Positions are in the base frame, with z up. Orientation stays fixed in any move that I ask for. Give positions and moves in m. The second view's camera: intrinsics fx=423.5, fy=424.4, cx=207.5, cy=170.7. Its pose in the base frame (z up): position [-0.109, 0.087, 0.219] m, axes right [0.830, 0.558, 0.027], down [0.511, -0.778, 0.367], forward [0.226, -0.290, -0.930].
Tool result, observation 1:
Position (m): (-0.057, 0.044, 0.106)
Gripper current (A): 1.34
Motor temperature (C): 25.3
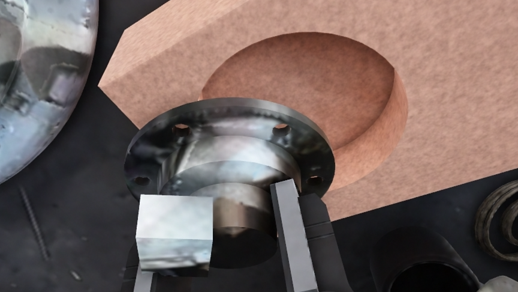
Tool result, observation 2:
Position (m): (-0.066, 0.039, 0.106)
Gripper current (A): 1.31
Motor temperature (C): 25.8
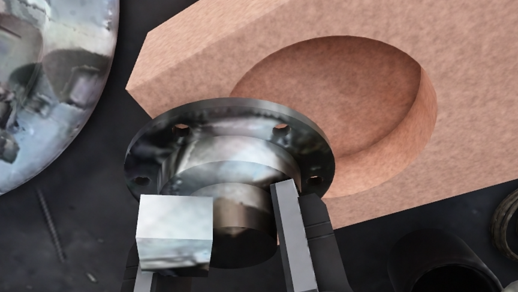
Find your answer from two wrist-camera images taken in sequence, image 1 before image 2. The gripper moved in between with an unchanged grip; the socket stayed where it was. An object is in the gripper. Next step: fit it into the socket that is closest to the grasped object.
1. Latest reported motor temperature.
25.8 C

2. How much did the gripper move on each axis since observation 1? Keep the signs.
(-0.009, -0.005, 0.000)
